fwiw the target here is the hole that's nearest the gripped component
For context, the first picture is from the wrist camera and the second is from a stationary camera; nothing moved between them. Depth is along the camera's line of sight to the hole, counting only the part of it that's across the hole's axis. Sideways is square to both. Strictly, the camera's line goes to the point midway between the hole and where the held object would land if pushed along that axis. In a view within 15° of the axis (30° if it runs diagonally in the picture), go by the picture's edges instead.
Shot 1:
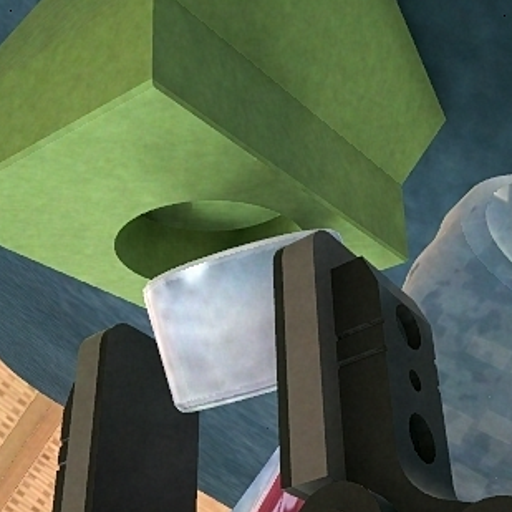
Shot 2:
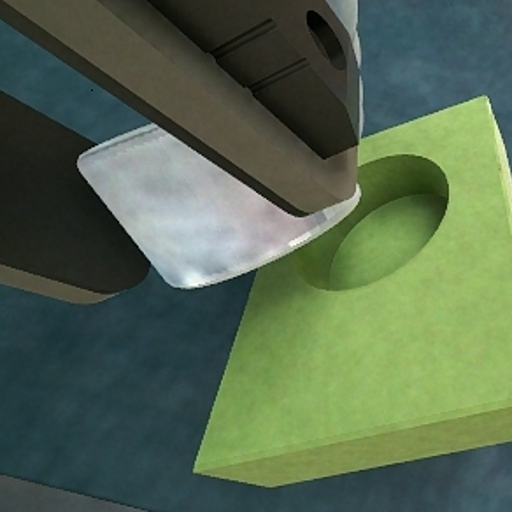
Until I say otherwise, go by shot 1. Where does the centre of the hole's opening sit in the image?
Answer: (211, 249)

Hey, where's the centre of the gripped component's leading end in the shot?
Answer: (239, 257)

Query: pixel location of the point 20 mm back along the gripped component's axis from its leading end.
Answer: (274, 377)

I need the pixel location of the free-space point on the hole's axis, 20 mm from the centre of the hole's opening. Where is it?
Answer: (212, 353)

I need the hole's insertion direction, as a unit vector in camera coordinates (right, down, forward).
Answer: [-0.02, -0.93, 0.36]

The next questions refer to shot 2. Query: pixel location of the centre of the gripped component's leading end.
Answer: (275, 235)

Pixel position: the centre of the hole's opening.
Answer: (368, 214)

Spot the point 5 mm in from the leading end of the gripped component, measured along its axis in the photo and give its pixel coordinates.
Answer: (259, 209)

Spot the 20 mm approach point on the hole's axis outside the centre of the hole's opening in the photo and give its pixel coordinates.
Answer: (304, 136)

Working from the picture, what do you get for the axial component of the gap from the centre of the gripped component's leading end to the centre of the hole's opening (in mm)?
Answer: 9 mm

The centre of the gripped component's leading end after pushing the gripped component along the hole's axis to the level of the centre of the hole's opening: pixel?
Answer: (306, 262)

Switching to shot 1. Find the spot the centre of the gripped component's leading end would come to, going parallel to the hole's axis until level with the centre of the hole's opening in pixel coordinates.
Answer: (238, 210)

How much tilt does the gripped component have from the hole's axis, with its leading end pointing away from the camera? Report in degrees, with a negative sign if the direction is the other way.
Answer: -20

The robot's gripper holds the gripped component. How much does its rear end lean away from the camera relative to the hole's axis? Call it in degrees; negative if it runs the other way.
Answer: 20

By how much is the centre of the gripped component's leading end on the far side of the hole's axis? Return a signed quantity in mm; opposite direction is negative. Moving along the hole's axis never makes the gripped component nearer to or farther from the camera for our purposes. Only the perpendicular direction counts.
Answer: -14

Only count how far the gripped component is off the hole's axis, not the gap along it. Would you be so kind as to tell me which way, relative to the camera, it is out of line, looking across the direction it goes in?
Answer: Toward the camera

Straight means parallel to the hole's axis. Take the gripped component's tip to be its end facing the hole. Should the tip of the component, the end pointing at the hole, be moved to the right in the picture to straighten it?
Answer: Yes

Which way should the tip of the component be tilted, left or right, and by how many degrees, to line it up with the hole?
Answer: Right, 15 degrees

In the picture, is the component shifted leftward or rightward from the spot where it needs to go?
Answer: It's shifted rightward.

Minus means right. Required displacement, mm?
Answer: 5 mm
